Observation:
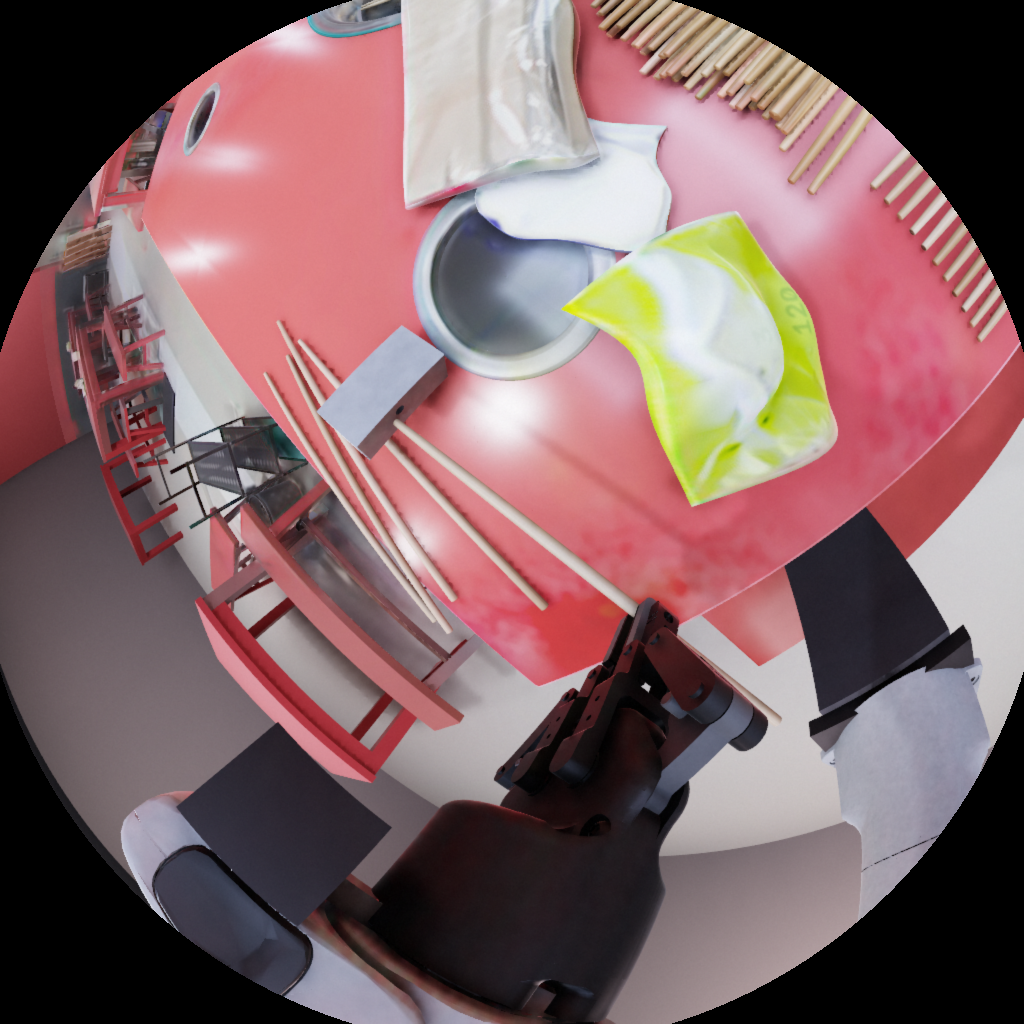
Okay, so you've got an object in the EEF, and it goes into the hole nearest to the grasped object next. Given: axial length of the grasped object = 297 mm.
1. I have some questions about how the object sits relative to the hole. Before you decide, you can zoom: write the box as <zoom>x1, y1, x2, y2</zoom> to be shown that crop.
<zoom>370, 360, 470, 460</zoom>
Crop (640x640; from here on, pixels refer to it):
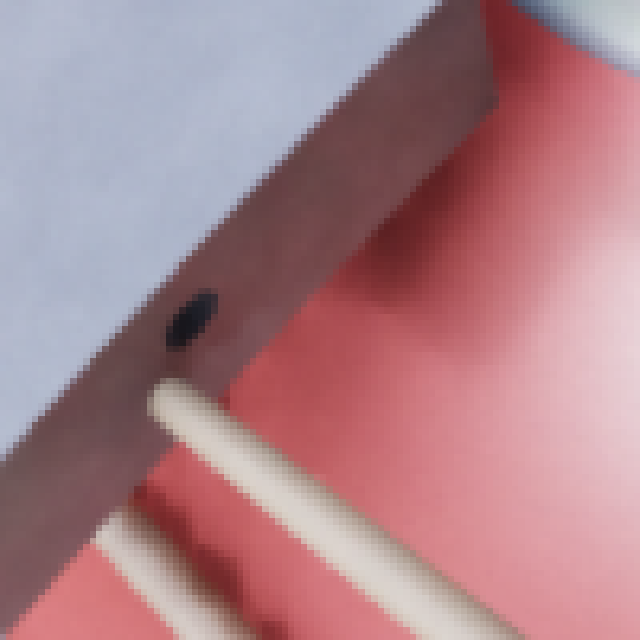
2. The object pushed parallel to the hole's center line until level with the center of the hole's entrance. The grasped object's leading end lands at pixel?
(145, 379)
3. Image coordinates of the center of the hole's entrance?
(191, 320)
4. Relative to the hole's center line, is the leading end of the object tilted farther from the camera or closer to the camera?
farther
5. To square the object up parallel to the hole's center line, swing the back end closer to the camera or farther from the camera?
farther
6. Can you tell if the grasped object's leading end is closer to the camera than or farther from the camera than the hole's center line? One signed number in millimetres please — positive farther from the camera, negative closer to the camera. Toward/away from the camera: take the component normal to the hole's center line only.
+0.2
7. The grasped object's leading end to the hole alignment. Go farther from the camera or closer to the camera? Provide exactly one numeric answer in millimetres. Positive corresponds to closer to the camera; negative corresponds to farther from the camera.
+0.2
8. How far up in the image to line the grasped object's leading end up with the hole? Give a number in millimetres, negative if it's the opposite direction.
+6.7
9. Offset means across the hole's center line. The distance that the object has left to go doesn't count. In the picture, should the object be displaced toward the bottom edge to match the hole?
No
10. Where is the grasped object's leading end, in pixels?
(162, 393)
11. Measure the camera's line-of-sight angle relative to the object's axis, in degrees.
60.3
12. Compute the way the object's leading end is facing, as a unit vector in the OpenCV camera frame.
[-0.78, -0.61, 0.12]
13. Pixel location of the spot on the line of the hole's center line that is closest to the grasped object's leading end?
(209, 334)
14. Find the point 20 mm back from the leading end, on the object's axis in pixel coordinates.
(320, 517)
